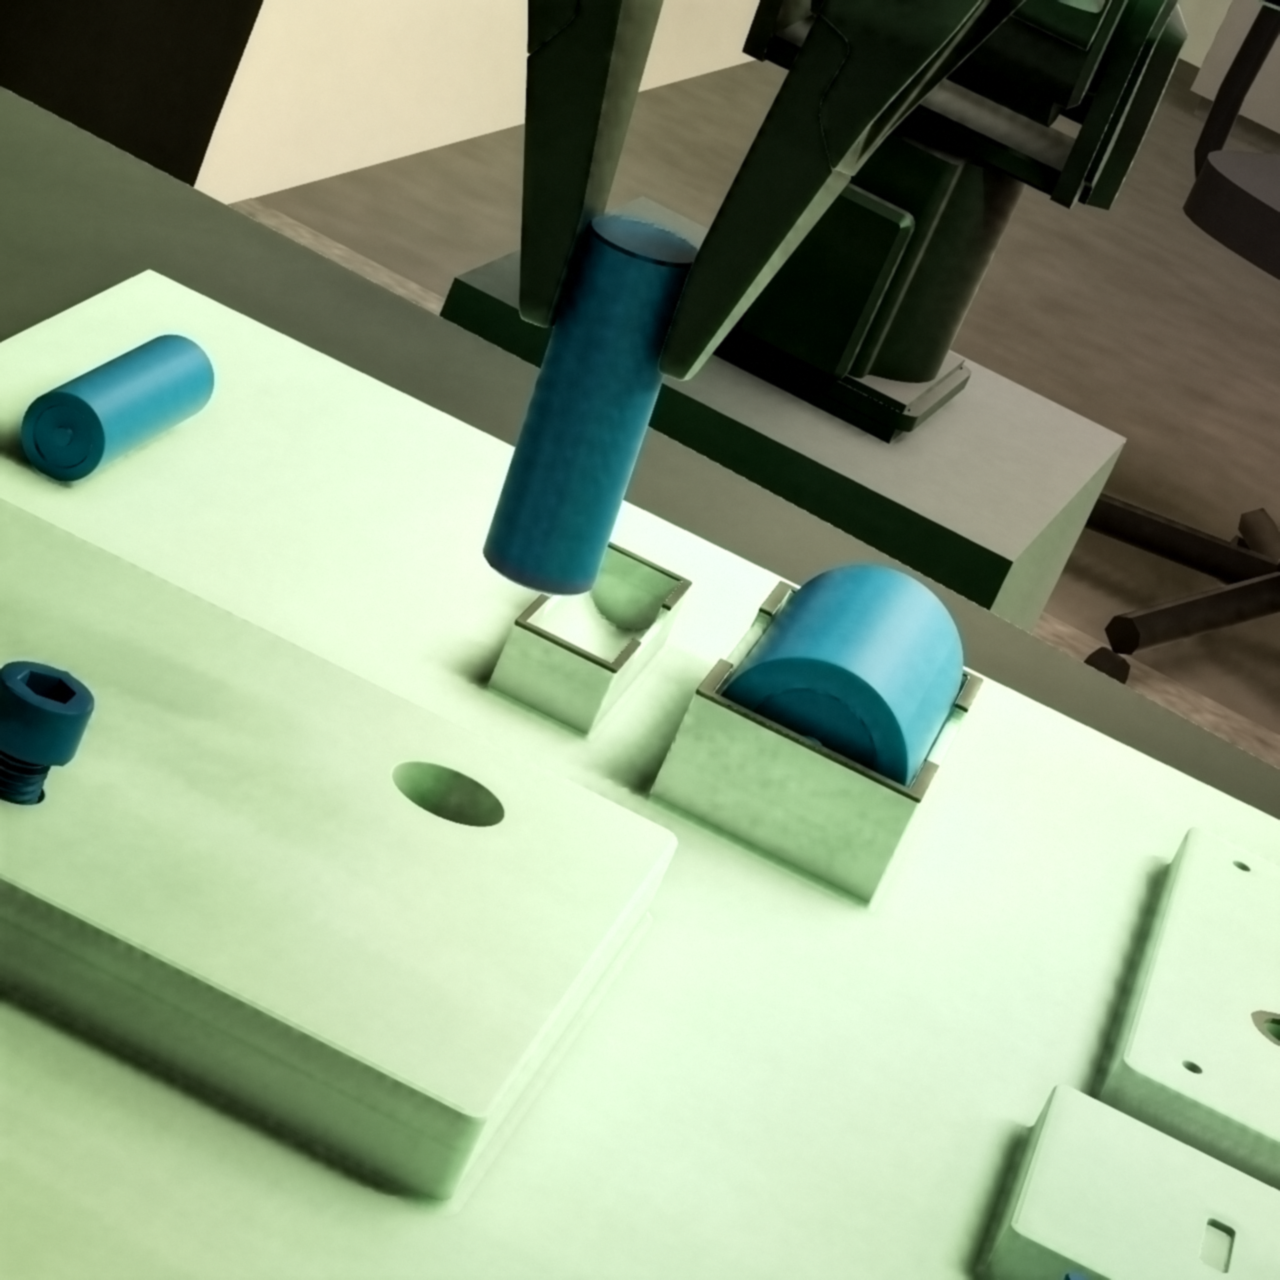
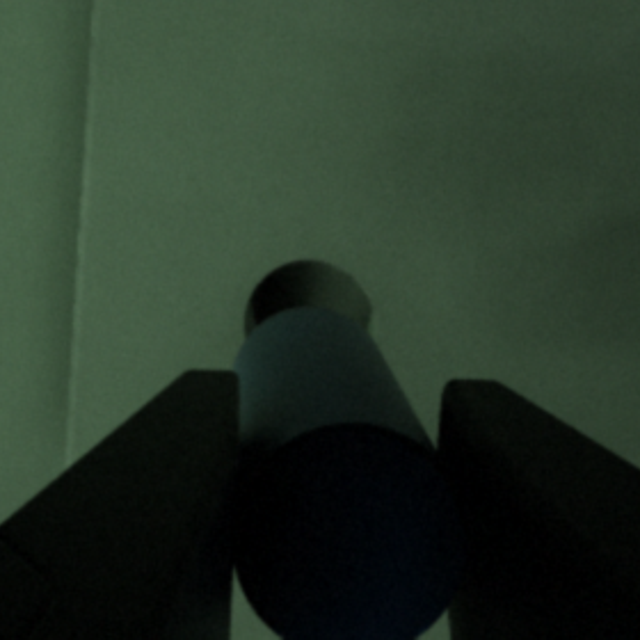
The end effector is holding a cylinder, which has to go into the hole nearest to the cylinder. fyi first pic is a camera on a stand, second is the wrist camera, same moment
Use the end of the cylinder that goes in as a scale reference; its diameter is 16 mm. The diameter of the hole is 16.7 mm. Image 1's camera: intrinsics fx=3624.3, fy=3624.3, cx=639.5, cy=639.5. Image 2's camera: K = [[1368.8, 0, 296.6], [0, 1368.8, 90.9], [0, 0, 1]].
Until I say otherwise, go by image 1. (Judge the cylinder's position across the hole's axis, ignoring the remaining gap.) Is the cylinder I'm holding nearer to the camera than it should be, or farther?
It's nearer than it should be.
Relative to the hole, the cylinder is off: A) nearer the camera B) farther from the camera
A
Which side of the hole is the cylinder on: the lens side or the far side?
the lens side
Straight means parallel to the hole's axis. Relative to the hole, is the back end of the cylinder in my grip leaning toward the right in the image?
No
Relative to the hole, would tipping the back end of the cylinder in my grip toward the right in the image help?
Yes
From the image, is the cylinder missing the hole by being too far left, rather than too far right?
Yes
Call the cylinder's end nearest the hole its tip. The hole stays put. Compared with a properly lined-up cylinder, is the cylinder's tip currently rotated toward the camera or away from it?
The tip is rotated 2° away from the camera.
